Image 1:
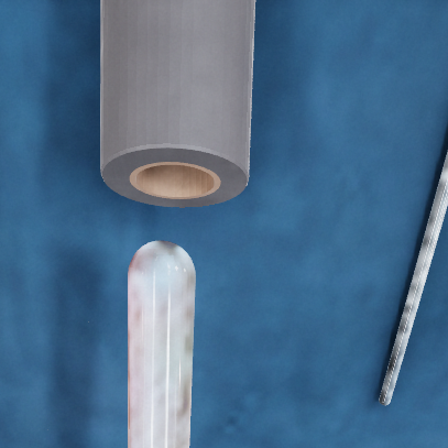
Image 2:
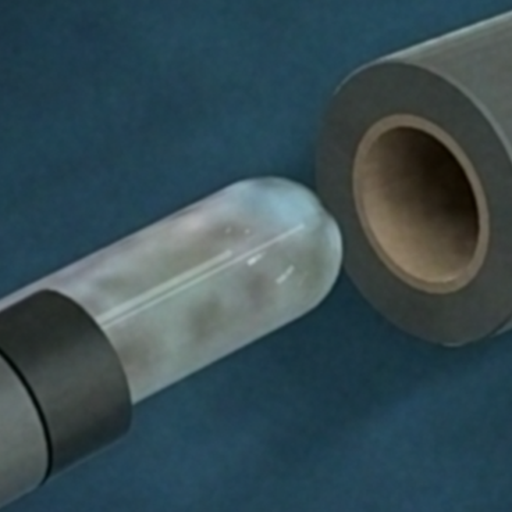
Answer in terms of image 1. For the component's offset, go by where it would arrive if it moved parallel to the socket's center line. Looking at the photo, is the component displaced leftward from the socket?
Yes
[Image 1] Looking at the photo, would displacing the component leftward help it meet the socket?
No
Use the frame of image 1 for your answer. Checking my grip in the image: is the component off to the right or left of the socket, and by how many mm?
Left, 2.5 mm
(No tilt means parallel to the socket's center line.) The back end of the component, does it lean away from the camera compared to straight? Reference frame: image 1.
Yes
